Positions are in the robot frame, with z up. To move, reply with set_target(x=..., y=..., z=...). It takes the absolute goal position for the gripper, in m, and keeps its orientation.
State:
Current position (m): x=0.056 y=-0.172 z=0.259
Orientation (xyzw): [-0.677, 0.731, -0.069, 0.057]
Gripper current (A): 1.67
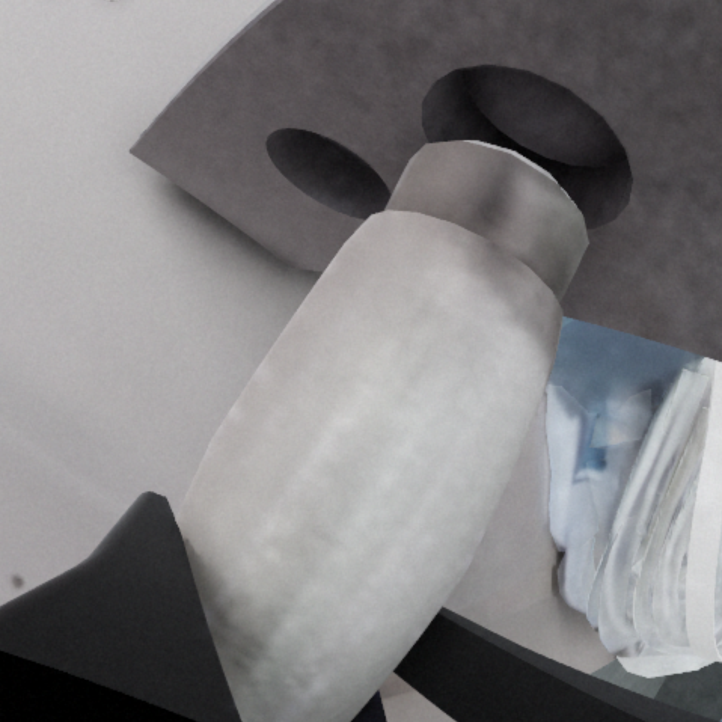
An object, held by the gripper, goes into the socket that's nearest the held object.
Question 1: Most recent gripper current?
1.67 A
